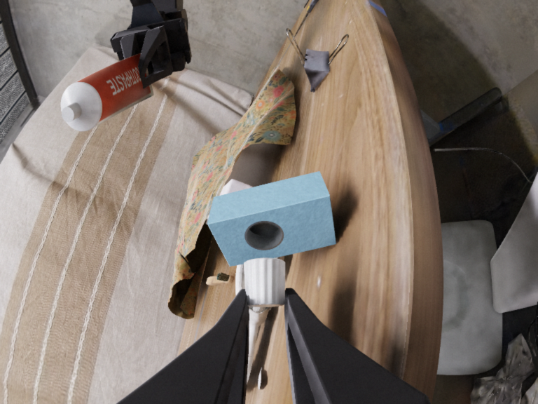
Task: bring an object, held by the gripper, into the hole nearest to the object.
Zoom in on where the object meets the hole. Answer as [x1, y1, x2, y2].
[180, 140, 360, 320]
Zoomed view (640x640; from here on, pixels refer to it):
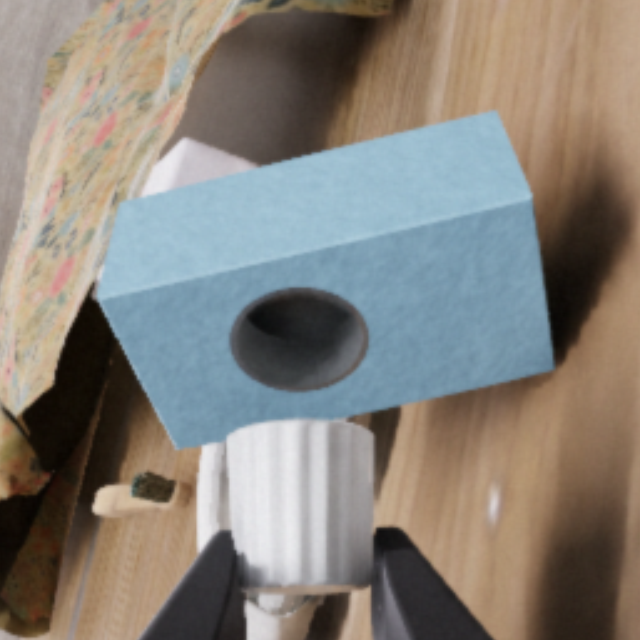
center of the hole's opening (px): (299, 342)
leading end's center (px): (300, 436)
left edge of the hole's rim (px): (236, 343)
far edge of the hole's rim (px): (300, 387)
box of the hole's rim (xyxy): [236, 292, 362, 387]
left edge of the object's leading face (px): (227, 437)
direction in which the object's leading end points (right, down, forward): [-0.03, -0.89, 0.45]
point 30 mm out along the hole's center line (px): (304, 505)
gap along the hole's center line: 2.74 cm
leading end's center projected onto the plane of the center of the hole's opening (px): (296, 289)
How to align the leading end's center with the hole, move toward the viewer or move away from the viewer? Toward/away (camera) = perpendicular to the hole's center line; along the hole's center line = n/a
away
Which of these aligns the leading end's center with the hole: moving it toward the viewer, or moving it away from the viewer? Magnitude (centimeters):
away, 0.97 cm
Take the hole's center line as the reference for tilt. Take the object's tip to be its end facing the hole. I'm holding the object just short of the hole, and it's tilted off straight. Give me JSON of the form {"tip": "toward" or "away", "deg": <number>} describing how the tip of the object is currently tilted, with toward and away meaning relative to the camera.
{"tip": "toward", "deg": 29}
